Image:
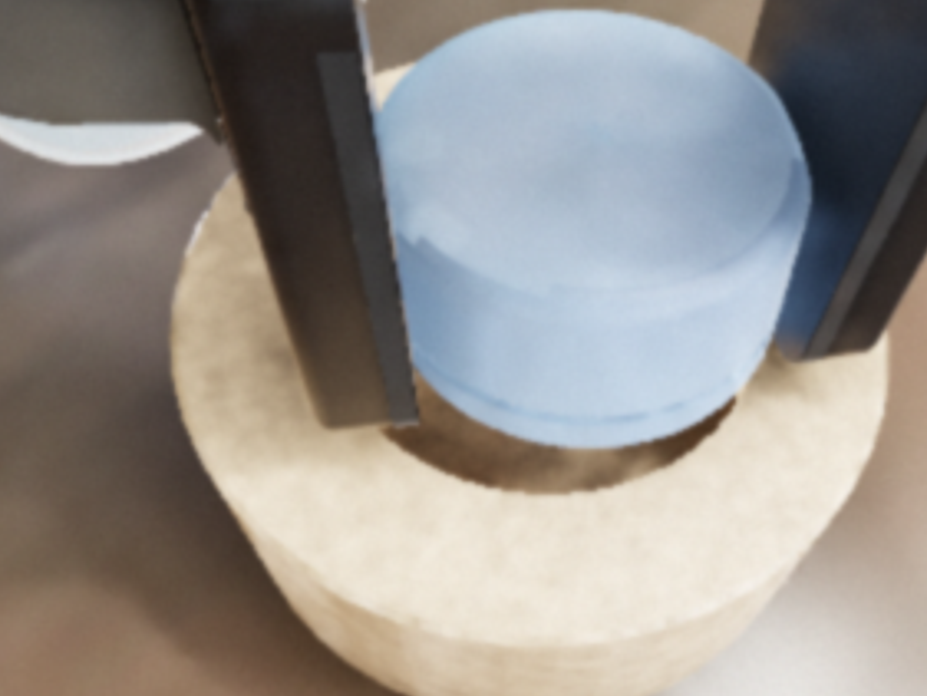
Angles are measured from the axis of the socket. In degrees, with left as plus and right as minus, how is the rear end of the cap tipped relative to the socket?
+2°
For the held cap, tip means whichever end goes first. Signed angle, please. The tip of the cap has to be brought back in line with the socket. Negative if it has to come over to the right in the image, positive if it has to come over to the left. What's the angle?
2°
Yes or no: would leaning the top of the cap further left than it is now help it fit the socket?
no
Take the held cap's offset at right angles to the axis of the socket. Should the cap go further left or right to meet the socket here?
left
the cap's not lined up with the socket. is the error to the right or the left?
to the right
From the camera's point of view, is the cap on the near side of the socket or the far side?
The near side.
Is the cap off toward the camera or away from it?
toward
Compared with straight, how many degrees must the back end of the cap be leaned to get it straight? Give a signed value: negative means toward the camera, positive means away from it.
-4°
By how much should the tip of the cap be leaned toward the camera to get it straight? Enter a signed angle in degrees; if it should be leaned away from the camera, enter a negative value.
-4°
